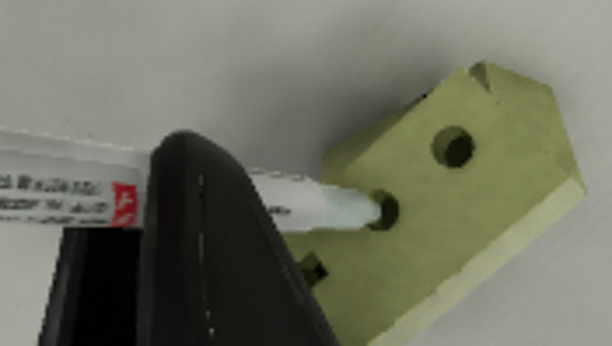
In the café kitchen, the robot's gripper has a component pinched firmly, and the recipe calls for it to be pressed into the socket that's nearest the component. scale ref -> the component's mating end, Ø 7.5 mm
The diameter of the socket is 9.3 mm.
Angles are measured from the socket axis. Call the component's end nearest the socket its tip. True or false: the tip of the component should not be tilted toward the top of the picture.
True
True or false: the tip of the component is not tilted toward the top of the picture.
False
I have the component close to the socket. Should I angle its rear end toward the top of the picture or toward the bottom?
Top
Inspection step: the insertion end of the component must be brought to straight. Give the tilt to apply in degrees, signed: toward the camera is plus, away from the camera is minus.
-6°
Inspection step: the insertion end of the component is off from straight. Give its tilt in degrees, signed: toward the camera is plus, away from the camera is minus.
6°
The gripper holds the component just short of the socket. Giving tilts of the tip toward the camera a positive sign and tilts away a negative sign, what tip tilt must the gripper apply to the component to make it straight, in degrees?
-6°
